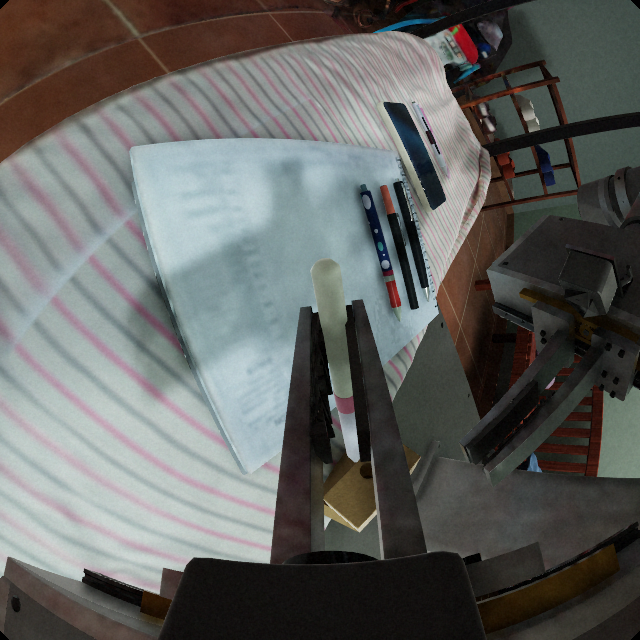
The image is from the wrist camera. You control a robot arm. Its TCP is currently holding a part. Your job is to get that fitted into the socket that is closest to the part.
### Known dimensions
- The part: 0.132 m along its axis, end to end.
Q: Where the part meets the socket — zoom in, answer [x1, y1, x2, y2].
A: [300, 410, 400, 510]
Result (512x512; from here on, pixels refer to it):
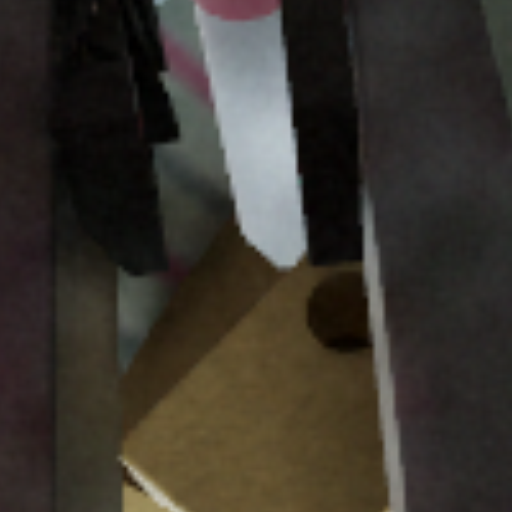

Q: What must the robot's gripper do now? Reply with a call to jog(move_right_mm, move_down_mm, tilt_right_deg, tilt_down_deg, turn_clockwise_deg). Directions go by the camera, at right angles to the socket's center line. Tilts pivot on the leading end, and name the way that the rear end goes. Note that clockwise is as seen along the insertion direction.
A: jog(7.5, 2.4, 1, 7, 0)
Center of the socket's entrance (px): [350, 312]
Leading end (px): [286, 256]
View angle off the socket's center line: 14.0°
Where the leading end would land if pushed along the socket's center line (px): [291, 299]
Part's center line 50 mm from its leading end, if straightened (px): [267, 102]
